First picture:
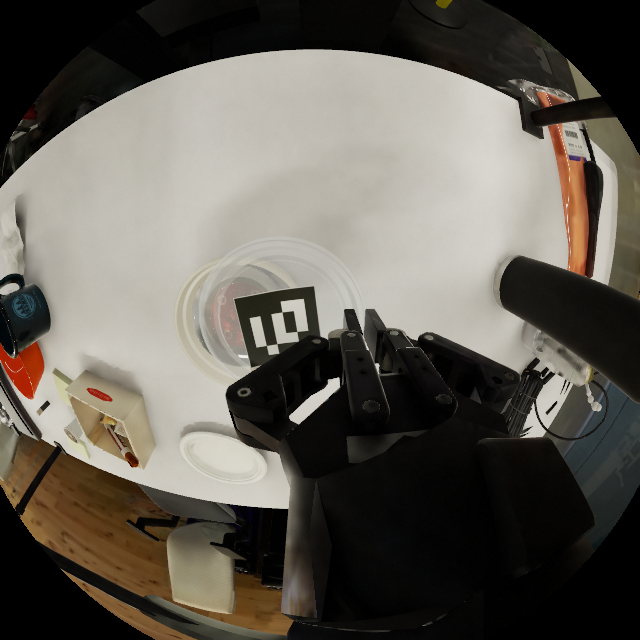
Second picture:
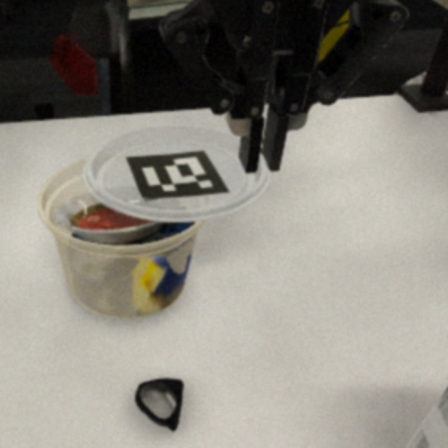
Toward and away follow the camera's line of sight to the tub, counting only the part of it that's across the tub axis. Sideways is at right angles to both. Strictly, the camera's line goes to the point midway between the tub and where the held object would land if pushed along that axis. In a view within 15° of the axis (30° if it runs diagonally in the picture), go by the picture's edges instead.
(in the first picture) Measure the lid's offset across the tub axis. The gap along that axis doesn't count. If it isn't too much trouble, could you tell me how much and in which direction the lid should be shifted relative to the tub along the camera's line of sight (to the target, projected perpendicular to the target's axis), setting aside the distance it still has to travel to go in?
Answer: 24 mm away from the camera
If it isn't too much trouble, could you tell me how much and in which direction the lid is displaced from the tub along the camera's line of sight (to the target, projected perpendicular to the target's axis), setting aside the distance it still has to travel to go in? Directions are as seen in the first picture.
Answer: 24 mm toward the camera
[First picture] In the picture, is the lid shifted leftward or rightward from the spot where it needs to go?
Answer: It's shifted rightward.
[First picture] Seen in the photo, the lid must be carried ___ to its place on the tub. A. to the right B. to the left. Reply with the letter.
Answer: B
